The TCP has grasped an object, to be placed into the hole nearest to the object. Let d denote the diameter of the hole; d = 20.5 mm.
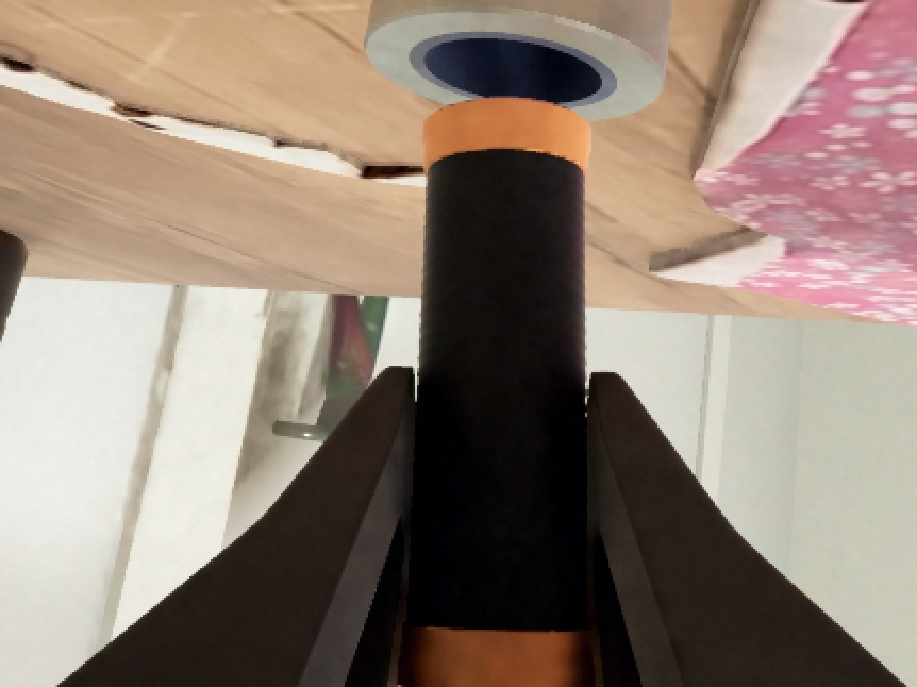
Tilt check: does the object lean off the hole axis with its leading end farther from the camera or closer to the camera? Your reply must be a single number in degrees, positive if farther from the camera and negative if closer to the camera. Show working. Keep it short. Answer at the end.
If it were straight, the object would be seen about 73° from end-on
It's seen about 69° from end-on
Its rear end leans 73 - 69 = 4° closer to the camera, so its leading end points farther from the camera
Answer: 4
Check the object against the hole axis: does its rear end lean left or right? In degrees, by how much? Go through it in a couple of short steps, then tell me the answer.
Leading end at [506, 126]
50 mm back along its center line: [497, 609]
If it were straight, that would be at [438, 601]
The difference has a component of 58.8 px right
At about 10.19 px/mm, that's 58.8 / 10.19 = 5.8 mm
Its rear end leans asin(5.8 / 50) = 7° that way, so its leading end points left
Answer: right, 7 degrees
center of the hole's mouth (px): [512, 73]
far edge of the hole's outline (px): [508, 101]
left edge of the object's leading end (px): [422, 123]
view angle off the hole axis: 70 degrees
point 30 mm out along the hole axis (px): [474, 334]
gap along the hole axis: 6.6 mm
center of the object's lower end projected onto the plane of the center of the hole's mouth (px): [514, 72]
